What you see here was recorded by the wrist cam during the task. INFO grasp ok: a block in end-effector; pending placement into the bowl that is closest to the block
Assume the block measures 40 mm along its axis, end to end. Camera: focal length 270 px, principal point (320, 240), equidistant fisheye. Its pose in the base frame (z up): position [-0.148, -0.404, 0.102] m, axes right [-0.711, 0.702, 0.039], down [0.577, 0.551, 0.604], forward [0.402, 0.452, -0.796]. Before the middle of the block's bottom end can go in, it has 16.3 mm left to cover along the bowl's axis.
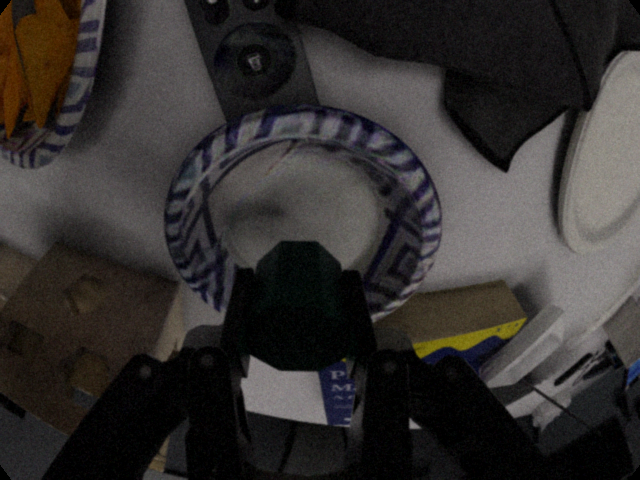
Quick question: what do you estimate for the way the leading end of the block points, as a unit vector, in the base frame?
[0.10, 0.09, -0.99]
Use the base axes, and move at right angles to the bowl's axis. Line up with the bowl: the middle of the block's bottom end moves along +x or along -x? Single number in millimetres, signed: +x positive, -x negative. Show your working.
Move right ≈ 1.1 mm, along [-0.66, 0.75, 0.00]
Move farther from the camera ≈ 5.9 mm, along [0.75, 0.66, 0.00]
x: 1.1 × -0.66 + 5.9 × 0.75 = 3.7 mm
So: +3.7
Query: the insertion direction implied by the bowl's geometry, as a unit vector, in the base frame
[0.00, 0.00, -1.00]
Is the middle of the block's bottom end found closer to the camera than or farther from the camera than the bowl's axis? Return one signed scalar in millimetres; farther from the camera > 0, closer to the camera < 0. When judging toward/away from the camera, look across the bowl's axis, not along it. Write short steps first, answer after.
Leading end at (298, 275), bowl at (301, 261)
Gap along the axis ≈ 16.3 mm
Pushed straight in, it lands at (299, 252)
Its miss has a component of 8.8 px closer to the camera
Scale that way ≈ 1.49 px/mm
Offset = 8.8 / 1.49 = 5.9 mm
So: -5.9
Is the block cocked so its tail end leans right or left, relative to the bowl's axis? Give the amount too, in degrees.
0°
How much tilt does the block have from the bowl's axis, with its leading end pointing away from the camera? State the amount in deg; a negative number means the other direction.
+8
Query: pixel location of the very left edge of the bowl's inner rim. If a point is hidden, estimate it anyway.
(185, 257)
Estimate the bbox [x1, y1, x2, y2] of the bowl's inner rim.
[183, 139, 420, 330]
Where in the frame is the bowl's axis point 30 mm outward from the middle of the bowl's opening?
(300, 307)
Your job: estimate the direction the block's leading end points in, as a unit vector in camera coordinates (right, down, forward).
[-0.05, -0.49, 0.87]
